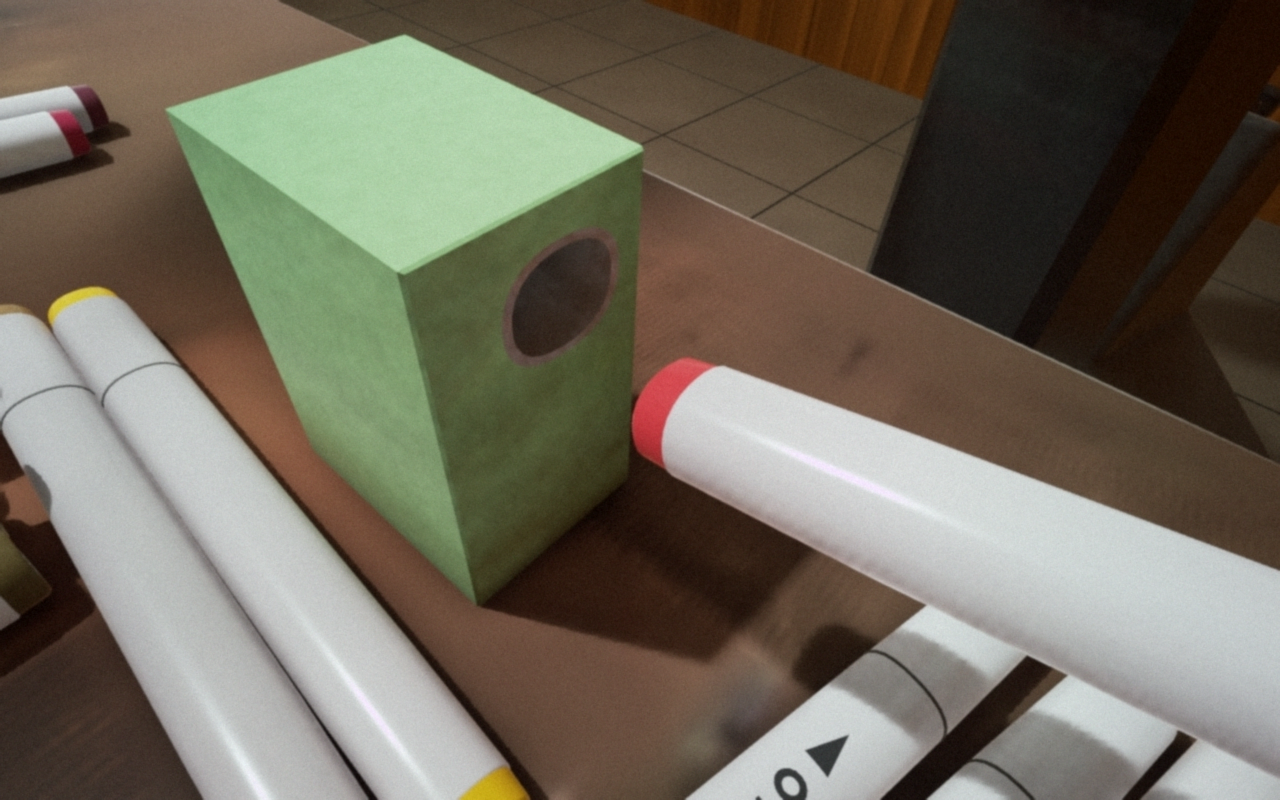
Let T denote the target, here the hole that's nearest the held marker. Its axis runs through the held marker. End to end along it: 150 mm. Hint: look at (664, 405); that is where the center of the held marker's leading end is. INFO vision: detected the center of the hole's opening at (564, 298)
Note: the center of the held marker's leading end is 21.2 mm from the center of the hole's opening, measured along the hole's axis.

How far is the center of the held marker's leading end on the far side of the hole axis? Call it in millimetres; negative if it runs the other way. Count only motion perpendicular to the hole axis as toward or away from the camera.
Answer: 1.3
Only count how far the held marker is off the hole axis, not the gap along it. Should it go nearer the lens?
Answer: Yes
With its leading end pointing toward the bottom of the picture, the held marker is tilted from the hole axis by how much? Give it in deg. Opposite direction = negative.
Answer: 9
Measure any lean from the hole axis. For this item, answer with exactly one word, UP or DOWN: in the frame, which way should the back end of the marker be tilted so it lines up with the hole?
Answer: DOWN
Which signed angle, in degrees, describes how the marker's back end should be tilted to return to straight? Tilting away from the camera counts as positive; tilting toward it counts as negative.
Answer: +7°
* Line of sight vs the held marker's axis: 59°
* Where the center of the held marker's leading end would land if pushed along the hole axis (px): (550, 330)
